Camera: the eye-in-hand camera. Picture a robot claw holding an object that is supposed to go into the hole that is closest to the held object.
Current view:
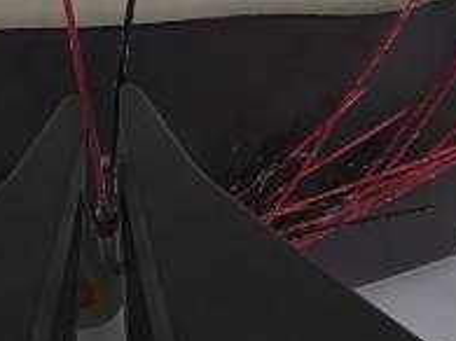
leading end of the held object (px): (111, 261)
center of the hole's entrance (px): (81, 293)
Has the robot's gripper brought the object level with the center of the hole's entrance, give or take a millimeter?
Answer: yes
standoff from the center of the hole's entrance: 0.4 mm
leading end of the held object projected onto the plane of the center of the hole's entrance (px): (111, 262)
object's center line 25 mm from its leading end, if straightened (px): (103, 189)
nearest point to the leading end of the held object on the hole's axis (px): (81, 292)
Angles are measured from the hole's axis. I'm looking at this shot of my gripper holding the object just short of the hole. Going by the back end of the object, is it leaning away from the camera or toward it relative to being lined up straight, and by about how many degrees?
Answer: Away from the camera, 5°
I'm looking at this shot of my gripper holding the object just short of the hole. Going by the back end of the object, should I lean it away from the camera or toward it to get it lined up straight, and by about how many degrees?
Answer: Toward the camera, 5°
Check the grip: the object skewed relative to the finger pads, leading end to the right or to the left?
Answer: right
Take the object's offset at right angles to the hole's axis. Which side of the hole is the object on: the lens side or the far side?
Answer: the far side
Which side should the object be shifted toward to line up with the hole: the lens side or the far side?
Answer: the lens side
